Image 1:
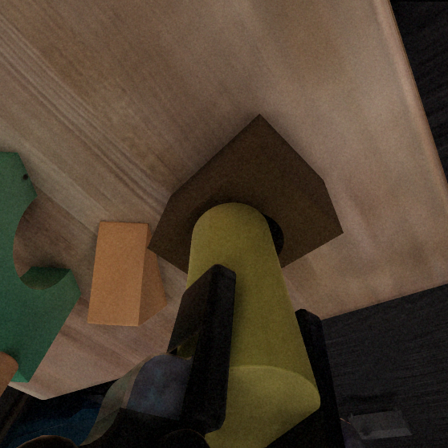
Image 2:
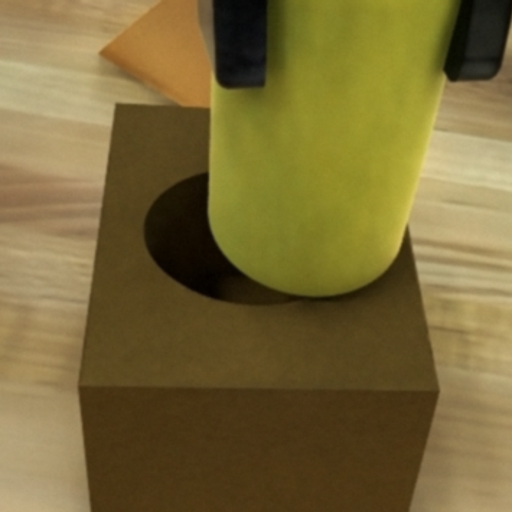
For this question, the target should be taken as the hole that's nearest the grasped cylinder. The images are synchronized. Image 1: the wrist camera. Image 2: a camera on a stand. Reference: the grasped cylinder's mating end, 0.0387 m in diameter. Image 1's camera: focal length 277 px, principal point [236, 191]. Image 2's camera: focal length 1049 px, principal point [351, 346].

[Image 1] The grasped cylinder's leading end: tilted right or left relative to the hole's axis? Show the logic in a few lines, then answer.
Leading end at [231, 236]
50 mm back along its center line: [238, 324]
If it were straight, that would be at [220, 337]
The difference has a component of 16.9 px right
At about 2.97 px/mm, that's 16.9 / 2.97 = 5.7 mm
Its rear end leans asin(5.7 / 50) = 7° that way, so its leading end points left
Final answer: Left
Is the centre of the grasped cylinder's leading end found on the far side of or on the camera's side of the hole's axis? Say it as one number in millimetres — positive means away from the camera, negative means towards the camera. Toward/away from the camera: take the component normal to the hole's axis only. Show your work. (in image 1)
Image 1: leading end at [231, 236], hole at [244, 241]
Image 2: leading end at [307, 217], hole at [250, 232]
Let g be the gap along the axis, d the offset away from image 1's camera, and s the offset to the right in image 1
s ≈ -7.0 mm
In image 1 it looks -2.2 mm out along the axis: 0.7 g + 0.71 d + 0.02 s = -2.2
In image 2 it looks 10.6 mm across the axis (right is positive): -0.71 d - 0.71 s = 10.6
Solving: g = 5.1 mm, d = -7.9 mm
Final answer: -7.9
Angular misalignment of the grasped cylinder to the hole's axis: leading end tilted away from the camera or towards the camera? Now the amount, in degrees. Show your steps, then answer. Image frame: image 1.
Leading end at [231, 236]
50 mm back along its center line: [238, 324]
If it were straight, that would be at [220, 337]
The difference has a component of 12.2 px towards the camera
At about 1.61 px/mm, that's 12.2 / 1.61 = 7.6 mm
Its rear end leans asin(7.6 / 50) = 9° that way, so its leading end points away from the camera
Final answer: Away, 9°
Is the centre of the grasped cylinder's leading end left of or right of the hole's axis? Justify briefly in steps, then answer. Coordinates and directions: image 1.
Leading end at [231, 236], hole at [244, 241]
Gap along the axis ≈ 5.3 mm
Pushed straight in, it lands at [231, 229]
Its miss has a component of 13.6 px left
Scale that way ≈ 1.94 px/mm
Offset = 13.6 / 1.94 = 7.0 mm
Final answer: Left
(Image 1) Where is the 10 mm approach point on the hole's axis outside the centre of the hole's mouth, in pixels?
[243, 256]
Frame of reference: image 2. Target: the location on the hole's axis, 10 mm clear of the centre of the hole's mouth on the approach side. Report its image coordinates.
[253, 191]
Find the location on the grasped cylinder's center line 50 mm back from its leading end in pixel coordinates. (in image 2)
[342, 4]
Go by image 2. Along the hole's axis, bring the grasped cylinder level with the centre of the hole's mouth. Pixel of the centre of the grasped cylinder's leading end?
[305, 238]
